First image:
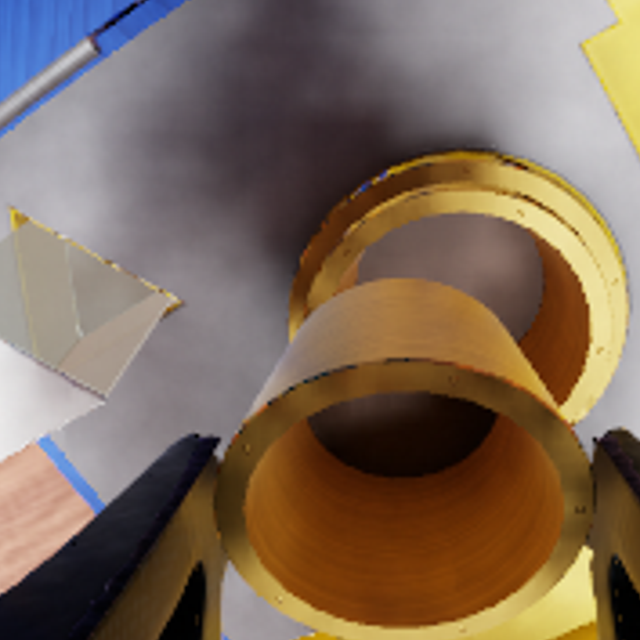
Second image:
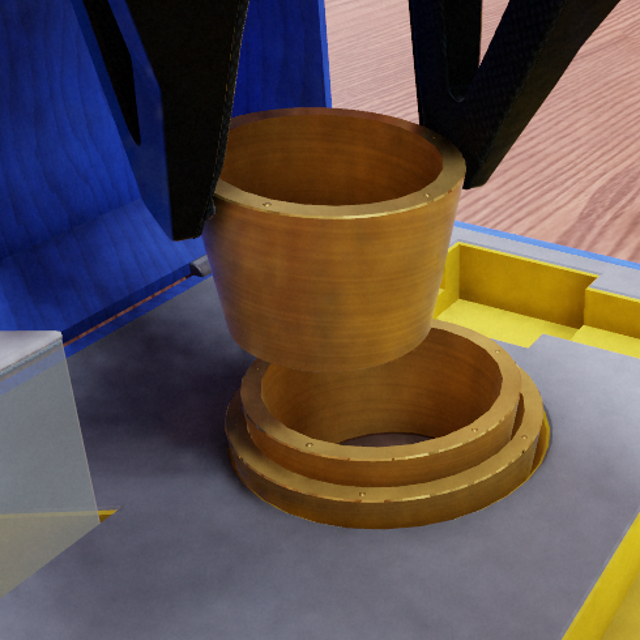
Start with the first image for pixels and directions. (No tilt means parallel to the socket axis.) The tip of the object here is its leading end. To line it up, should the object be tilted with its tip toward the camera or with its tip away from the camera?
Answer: Tilt it 4° with its tip away from the camera.

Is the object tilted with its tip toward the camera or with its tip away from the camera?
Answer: It's tilted 4° with its tip toward the camera.

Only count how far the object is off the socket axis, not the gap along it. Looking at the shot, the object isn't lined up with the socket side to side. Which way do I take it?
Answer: Right

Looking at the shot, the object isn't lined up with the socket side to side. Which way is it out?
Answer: Left

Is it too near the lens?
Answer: Yes
